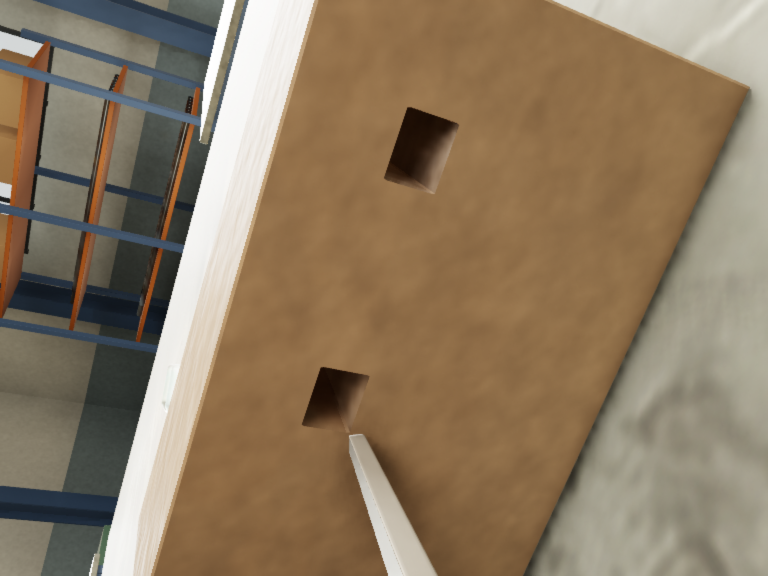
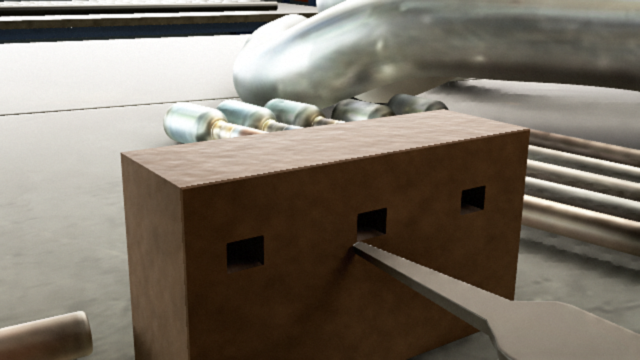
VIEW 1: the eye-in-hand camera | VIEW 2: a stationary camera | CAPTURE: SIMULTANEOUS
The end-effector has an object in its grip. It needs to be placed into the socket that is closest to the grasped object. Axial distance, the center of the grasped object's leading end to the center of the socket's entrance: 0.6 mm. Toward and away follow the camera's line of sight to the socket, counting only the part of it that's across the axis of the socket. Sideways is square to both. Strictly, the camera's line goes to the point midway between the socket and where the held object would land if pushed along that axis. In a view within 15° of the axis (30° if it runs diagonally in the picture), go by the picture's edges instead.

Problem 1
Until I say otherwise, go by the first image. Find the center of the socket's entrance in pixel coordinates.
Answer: (335, 400)

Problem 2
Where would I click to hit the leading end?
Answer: (355, 440)

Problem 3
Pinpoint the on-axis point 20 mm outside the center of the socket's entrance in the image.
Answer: (366, 480)

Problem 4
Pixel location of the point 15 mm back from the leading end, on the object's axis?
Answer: (380, 500)

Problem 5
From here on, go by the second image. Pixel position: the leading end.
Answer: (355, 246)

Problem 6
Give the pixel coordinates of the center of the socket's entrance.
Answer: (372, 224)

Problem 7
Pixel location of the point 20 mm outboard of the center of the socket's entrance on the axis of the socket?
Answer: (422, 247)

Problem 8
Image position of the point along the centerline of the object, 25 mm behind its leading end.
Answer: (419, 278)

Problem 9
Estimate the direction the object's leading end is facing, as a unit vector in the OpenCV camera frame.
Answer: [-0.58, -0.23, 0.78]

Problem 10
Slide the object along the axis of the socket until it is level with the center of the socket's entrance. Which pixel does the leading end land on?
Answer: (354, 245)

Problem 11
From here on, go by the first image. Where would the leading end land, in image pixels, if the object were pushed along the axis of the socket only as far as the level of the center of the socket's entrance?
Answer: (354, 438)

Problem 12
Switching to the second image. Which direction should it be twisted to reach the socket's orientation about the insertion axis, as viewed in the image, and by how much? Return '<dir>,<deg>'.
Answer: clockwise,17

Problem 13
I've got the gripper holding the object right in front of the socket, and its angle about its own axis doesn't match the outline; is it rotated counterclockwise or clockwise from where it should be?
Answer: It's rotated 17° counterclockwise from where it should be.

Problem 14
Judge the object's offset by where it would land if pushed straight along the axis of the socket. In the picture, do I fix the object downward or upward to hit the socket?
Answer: Fix it upward in the picture.

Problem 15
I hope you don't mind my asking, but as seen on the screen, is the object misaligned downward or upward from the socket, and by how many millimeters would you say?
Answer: Downward, 7.3 mm

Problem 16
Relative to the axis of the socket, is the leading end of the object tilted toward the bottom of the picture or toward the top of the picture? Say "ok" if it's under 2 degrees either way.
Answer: ok

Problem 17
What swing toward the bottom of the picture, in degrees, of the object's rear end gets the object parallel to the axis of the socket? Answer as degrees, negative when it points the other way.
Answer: 0

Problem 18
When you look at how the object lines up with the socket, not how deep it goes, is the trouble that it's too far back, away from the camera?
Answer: No

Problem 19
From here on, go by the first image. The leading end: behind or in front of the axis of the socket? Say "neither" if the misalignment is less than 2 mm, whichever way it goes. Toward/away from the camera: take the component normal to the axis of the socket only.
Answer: behind
